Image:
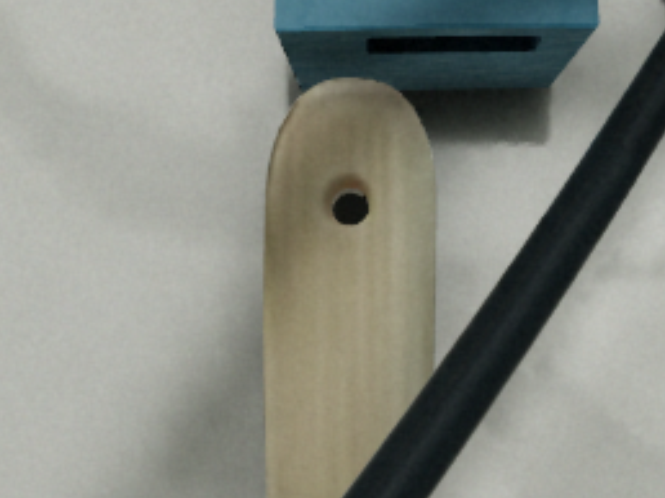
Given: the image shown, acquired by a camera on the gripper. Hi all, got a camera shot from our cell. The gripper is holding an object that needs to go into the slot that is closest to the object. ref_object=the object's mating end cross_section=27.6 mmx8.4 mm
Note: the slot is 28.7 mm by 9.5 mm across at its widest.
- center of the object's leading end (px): [354, 80]
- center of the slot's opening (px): [453, 44]
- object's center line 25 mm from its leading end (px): [349, 232]
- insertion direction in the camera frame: [-0.03, -0.99, 0.15]
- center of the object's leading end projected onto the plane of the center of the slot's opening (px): [354, 51]
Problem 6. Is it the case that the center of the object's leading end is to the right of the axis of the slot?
no
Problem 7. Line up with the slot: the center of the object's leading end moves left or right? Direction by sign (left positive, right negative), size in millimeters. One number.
-16.4
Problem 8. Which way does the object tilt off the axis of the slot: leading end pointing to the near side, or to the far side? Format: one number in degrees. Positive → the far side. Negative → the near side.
-1
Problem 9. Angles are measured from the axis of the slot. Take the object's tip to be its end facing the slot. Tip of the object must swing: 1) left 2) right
1
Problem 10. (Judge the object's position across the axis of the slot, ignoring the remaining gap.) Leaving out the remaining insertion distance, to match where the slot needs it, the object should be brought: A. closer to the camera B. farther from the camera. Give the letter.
A
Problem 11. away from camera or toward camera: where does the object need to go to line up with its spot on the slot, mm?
toward camera, 2.4 mm
